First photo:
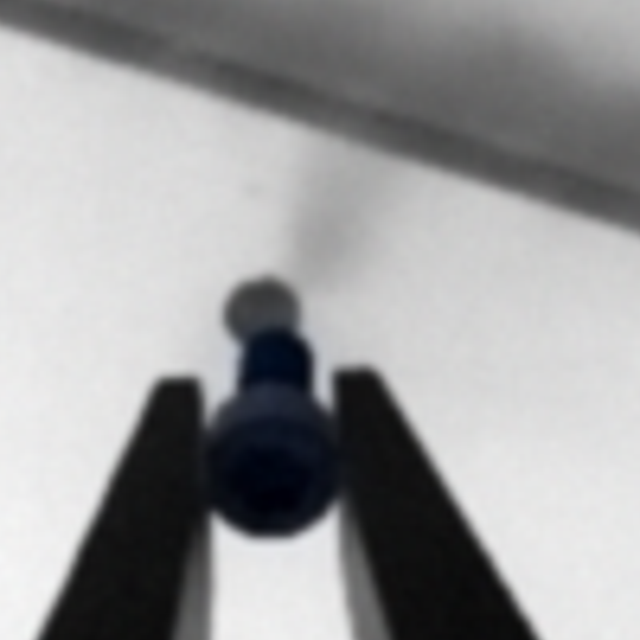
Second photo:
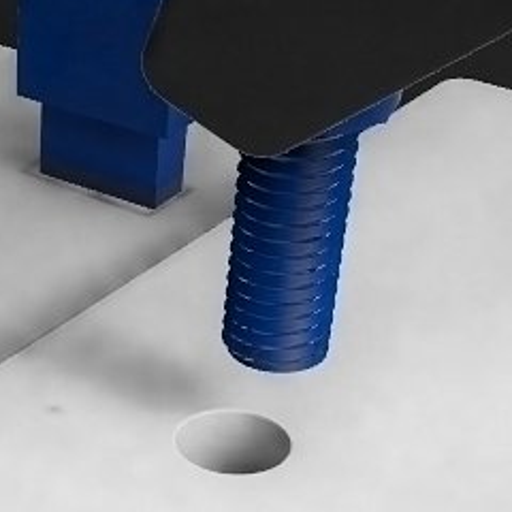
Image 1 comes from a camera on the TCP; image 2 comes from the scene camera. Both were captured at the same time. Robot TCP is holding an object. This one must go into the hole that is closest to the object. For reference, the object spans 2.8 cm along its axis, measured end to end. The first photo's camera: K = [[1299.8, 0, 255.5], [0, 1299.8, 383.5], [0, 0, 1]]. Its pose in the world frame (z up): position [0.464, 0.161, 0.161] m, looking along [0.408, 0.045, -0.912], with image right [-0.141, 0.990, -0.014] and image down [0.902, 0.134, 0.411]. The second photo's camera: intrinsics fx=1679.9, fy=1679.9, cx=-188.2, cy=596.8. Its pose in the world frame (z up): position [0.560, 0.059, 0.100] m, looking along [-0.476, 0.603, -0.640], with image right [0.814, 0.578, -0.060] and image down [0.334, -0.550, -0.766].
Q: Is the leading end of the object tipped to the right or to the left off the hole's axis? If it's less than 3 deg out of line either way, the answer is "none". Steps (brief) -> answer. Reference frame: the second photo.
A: Leading end at (274, 344)
10 mm back along its center line: (288, 229)
If it were straight, that would be at (289, 228)
The difference has a component of 1.5 px to the left
At about 13.92 px/mm, that's 1.5 / 13.92 = 0.1 mm
Its back end leans asin(0.1 / 10) = 1° that way, so its leading end points to the right
Final answer: none
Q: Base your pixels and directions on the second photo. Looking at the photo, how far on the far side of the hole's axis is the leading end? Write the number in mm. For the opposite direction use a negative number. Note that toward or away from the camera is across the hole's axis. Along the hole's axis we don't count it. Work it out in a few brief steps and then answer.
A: The second photo: leading end at (274, 344), hole at (232, 440)
The first photo: leading end at (276, 359), hole at (263, 314)
Let g be the gap along the axis, d the offset away from the second photo's camera, and s the offset to the right in the second photo
s ≈ 2.3 mm
In the second photo it looks 7.7 mm out along the axis: 0.83 g + 0.56 d - 0.01 s = 7.7
In the first photo it looks 1.6 mm across the axis (right is positive): 0.97 d + 0.23 s = 1.6
Solving: g = 8.6 mm, d = 1.1 mm
Final answer: 1.1
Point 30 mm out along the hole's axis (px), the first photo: (260, 429)
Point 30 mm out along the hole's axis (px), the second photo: (275, 85)
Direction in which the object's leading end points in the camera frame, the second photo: [0.08, 0.75, 0.65]
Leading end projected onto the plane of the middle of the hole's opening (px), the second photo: (262, 435)
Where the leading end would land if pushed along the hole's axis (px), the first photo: (276, 330)
